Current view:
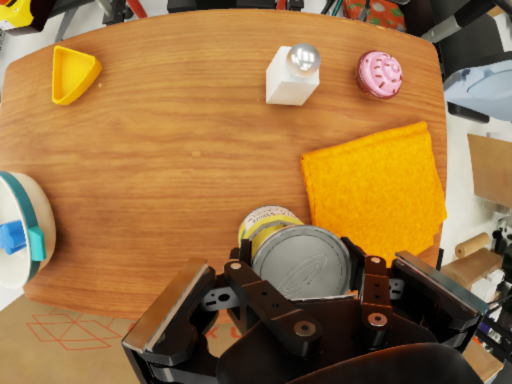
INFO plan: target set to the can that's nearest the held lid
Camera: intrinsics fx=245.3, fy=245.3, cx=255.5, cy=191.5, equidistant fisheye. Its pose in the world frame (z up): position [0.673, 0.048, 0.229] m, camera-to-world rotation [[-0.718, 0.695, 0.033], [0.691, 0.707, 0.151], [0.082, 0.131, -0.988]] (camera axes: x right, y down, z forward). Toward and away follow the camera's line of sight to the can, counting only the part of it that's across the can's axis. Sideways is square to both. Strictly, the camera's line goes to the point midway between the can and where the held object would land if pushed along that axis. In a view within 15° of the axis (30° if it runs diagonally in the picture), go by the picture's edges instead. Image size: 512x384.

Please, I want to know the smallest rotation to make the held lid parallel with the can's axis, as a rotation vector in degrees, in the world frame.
[-11, 4, 0]
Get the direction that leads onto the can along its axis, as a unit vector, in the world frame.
[0.00, 0.00, -1.00]
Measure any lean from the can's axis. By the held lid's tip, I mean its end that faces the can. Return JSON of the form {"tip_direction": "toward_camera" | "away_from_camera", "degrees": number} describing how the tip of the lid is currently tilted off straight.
{"tip_direction": "away_from_camera", "degrees": 11.5}
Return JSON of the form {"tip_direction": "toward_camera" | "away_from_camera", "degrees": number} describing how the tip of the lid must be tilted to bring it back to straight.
{"tip_direction": "toward_camera", "degrees": 11.5}
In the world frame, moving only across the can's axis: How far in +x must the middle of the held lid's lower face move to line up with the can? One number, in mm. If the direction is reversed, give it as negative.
7.0
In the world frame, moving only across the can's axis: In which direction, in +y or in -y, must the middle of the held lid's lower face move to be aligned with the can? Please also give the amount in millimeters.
-y, 2.2 mm
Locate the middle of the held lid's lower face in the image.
x=299, y=271
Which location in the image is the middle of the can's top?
x=279, y=256
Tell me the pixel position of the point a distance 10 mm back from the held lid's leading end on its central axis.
x=301, y=276
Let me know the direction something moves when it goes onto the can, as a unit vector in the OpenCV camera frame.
[-0.08, -0.13, 0.99]
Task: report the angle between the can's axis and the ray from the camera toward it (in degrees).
24.9°
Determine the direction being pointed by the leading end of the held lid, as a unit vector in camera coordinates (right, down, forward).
[-0.01, 0.05, 1.00]
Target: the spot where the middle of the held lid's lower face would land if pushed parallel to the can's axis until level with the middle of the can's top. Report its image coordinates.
x=288, y=252
